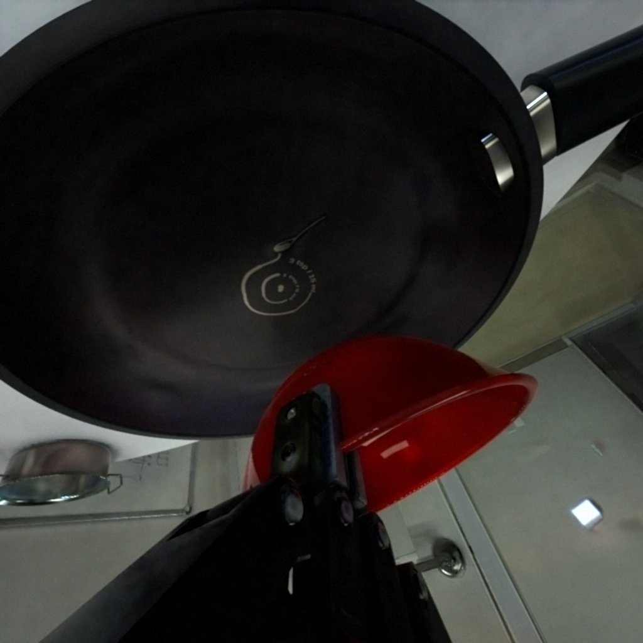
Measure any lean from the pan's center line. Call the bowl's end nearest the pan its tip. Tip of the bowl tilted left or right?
Left
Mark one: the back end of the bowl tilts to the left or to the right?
right
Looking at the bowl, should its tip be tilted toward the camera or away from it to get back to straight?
toward
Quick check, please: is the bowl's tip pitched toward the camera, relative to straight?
No
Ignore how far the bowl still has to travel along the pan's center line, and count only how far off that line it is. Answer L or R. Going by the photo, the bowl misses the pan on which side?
R
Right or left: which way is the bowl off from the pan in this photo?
It's off to the right.
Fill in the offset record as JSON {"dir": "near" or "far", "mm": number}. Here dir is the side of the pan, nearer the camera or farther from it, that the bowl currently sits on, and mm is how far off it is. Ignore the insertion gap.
{"dir": "far", "mm": 13.2}
